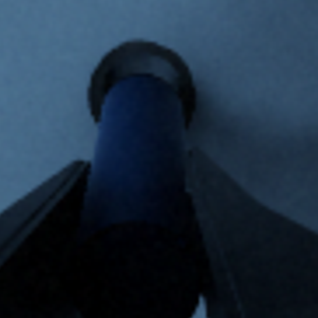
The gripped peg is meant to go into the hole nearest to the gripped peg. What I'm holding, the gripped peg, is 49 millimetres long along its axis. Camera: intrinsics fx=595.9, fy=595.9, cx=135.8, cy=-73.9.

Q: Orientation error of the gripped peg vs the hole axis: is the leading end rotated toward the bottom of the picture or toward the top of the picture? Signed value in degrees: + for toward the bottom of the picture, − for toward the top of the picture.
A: -12

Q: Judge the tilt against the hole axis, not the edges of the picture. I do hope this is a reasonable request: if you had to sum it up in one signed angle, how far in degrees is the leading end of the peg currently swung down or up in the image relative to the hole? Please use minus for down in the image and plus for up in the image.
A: +12°

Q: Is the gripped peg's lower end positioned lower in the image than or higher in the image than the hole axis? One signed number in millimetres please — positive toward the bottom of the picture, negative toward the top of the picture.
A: 2

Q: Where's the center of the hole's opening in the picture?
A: (142, 96)

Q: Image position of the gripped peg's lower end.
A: (142, 110)

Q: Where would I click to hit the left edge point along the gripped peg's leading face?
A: (102, 110)

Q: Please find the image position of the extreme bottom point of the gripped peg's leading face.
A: (142, 148)

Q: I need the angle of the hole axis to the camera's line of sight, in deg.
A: 11 degrees

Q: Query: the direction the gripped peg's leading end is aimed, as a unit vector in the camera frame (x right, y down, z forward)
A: [0.03, -0.11, 0.99]

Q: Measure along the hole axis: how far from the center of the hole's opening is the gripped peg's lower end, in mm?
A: Can't tell exactly when looking along the axis: about 0 to 6 mm. A side view would help.

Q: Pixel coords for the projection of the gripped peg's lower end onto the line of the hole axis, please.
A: (142, 98)

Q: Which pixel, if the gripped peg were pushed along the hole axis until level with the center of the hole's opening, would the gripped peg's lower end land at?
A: (142, 108)

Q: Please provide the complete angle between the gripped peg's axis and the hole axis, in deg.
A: 12 degrees
